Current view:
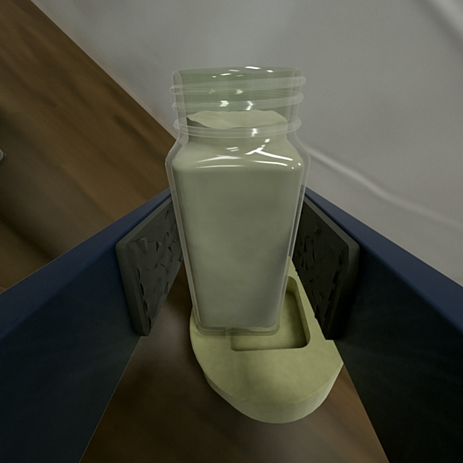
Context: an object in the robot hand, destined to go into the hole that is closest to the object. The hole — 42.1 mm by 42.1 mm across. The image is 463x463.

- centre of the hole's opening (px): (263, 308)
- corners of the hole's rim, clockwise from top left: (227, 280), (294, 274), (313, 347), (225, 351)
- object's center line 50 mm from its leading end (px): (237, 221)
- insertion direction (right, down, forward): [0.17, 0.75, 0.64]
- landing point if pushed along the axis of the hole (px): (239, 306)
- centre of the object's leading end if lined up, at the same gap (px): (262, 301)
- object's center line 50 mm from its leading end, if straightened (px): (218, 230)

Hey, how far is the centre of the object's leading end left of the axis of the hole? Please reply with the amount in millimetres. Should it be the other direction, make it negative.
13.2

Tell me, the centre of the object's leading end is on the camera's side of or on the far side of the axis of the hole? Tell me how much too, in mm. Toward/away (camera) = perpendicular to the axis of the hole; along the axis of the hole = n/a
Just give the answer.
far side, 4.5 mm

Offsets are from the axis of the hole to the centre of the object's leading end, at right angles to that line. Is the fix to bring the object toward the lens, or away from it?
Toward the lens, 4.5 mm.

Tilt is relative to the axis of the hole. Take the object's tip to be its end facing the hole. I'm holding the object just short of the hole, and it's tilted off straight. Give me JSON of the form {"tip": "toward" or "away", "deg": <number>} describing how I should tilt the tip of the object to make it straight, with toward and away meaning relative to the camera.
{"tip": "away", "deg": 4.6}

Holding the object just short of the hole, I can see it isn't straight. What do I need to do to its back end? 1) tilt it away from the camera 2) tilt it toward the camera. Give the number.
2

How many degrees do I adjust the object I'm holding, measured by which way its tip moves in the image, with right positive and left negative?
9.4°

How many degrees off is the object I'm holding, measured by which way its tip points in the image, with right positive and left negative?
-9.4°
